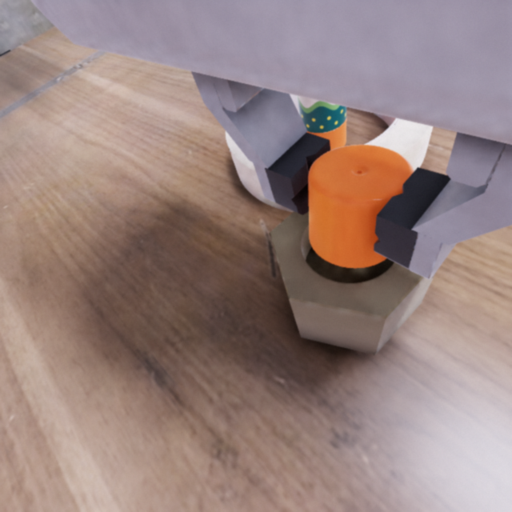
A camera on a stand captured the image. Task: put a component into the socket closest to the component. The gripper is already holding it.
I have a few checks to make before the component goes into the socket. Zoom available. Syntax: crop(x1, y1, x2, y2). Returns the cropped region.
crop(240, 100, 490, 350)
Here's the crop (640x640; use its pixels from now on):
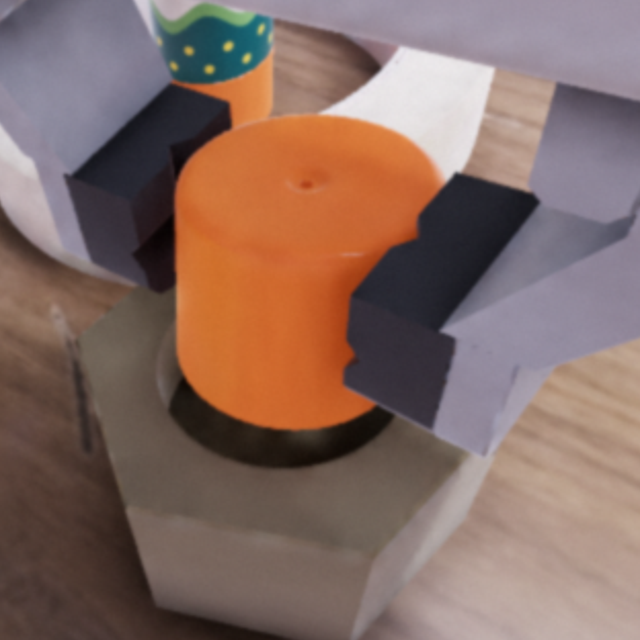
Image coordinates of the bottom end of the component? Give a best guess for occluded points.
[286, 347]
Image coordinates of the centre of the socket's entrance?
[277, 362]
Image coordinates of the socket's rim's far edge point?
[281, 271]
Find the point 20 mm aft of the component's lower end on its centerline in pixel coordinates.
[302, 213]
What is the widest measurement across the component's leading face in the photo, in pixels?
225 px
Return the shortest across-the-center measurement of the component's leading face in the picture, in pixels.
152 px
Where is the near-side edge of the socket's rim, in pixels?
[273, 468]
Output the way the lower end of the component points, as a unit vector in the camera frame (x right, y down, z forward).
[0.14, 0.66, 0.74]
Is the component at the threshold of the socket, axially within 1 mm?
No
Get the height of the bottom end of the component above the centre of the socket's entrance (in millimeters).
8 mm
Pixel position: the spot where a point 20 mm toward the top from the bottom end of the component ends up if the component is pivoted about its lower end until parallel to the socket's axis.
[290, 231]
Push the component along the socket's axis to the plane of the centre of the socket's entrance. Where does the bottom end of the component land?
[284, 382]
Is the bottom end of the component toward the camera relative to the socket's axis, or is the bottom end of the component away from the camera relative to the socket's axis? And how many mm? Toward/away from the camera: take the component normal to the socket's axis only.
Toward, 3 mm
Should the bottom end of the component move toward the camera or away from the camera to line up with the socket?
Away
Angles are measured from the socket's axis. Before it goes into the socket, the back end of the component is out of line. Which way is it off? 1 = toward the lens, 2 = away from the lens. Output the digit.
2
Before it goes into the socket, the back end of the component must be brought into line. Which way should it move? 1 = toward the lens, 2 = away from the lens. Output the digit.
1
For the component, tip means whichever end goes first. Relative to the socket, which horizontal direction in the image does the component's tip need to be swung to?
Right
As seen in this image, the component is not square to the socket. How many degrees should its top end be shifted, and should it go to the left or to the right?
3 degrees, to the left
